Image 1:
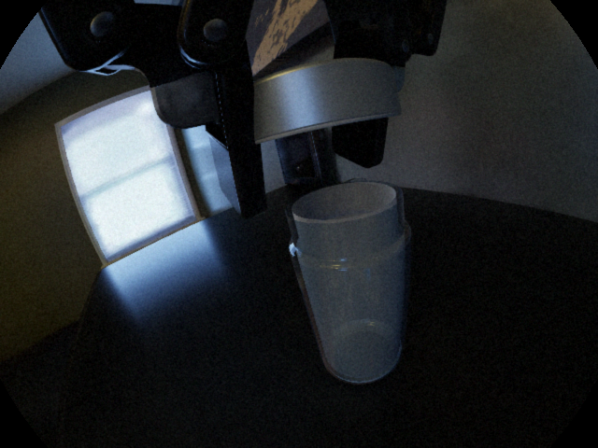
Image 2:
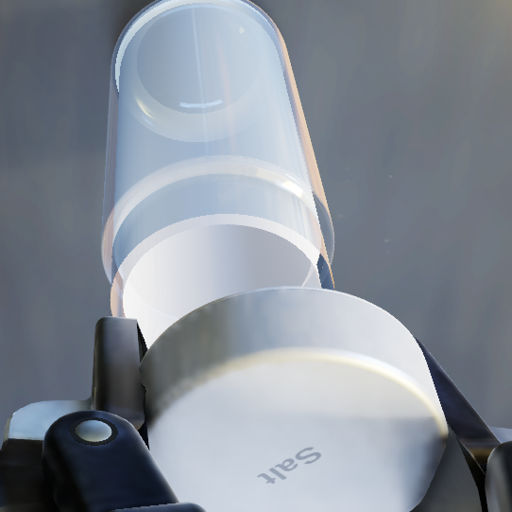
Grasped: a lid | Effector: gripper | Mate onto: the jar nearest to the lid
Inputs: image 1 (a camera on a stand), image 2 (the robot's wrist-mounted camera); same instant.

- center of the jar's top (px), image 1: (348, 228)
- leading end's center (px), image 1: (321, 127)
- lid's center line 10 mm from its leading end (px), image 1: (313, 93)
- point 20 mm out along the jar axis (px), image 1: (338, 171)
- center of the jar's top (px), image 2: (217, 259)
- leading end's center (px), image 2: (278, 392)
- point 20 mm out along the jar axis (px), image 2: (225, 337)
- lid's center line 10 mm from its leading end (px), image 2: (287, 446)
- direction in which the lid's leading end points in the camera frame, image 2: [0.02, -0.57, 0.82]
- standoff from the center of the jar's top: 34.8 mm
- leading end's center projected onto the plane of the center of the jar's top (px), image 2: (255, 244)
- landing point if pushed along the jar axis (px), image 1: (342, 239)
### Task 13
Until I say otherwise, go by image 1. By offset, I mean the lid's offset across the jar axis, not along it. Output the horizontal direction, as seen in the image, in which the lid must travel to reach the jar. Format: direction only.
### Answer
right
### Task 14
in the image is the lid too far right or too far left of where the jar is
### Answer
too far left
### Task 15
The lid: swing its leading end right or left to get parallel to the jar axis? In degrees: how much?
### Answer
1 deg left
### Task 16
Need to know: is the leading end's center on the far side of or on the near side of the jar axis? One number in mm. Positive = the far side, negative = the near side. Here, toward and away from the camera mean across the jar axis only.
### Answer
-7.3
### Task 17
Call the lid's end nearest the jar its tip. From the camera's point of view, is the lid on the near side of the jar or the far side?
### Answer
The near side.
